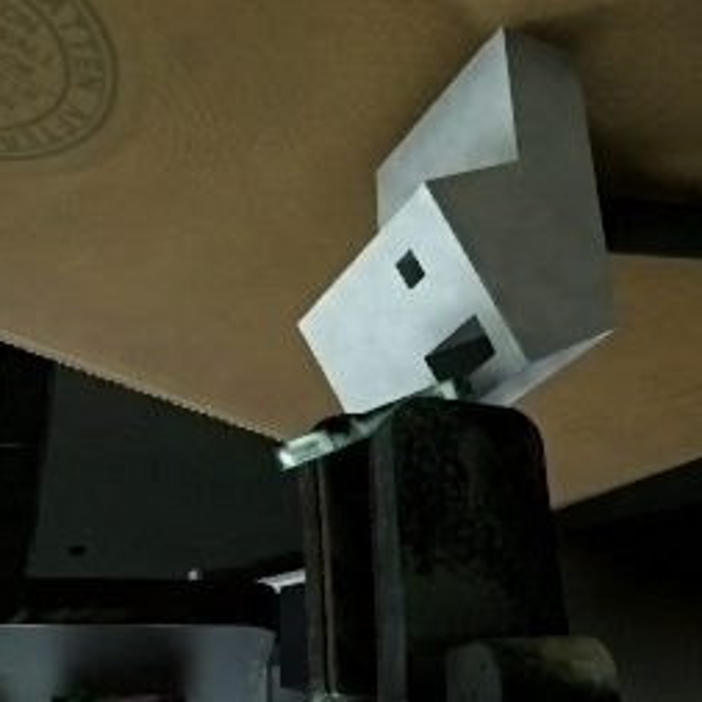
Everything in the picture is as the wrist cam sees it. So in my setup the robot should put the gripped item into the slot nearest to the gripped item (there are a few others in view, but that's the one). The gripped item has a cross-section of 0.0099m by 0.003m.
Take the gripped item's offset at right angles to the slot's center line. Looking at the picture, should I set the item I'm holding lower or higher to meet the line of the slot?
higher

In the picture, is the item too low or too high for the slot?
It's too low in the picture.

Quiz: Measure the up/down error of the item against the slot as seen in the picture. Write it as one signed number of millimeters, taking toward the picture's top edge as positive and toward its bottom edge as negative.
-4.0 mm

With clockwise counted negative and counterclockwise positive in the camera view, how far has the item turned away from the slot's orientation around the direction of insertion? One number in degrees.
-11°

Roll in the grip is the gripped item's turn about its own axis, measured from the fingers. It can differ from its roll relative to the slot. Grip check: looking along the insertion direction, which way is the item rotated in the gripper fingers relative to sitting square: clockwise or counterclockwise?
Clockwise

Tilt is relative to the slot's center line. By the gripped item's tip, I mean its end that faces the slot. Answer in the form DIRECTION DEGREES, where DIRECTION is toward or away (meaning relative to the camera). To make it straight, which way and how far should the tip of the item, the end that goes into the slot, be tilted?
away 6

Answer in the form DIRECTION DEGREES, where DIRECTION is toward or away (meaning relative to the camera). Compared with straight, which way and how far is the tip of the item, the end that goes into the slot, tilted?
toward 6

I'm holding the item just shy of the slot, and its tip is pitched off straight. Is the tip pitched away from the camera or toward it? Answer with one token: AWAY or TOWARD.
TOWARD
